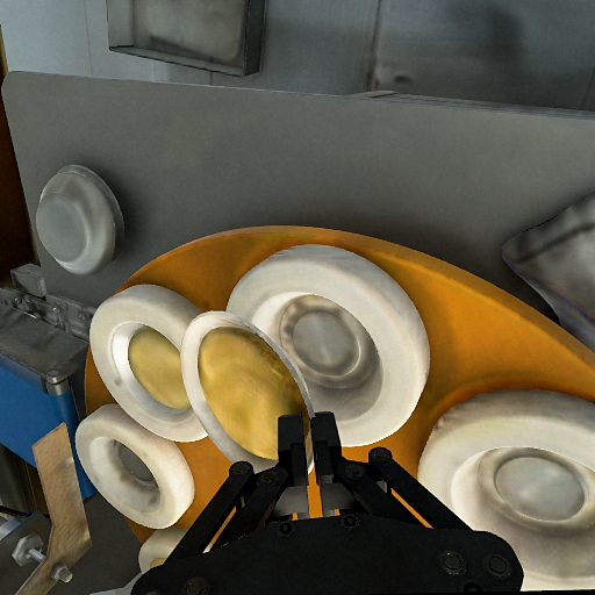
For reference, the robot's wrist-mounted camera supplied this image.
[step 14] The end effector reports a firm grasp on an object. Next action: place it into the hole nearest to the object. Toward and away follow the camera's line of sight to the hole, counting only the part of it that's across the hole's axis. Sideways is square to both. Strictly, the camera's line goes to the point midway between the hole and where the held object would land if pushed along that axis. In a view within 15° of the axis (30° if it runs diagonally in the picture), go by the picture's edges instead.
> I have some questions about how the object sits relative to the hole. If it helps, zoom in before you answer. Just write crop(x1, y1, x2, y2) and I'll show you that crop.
crop(160, 170, 480, 490)
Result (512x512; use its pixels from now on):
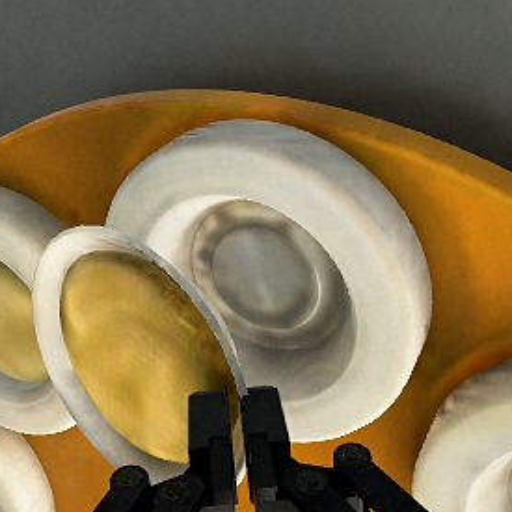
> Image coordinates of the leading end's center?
x=169, y=343
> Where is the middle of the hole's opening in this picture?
x=243, y=304
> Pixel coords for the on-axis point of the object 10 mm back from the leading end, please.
x=142, y=361
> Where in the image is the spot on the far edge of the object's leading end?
x=134, y=383
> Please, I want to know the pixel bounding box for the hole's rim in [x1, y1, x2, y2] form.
[145, 196, 355, 401]
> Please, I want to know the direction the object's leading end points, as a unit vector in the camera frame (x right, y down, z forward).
[0.64, -0.33, 0.70]
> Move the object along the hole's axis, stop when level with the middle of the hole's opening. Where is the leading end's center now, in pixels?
x=235, y=276
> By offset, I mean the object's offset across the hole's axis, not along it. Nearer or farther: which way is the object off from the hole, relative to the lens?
Nearer
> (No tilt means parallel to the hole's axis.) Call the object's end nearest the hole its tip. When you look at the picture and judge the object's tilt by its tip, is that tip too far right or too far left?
The tip is too far right.
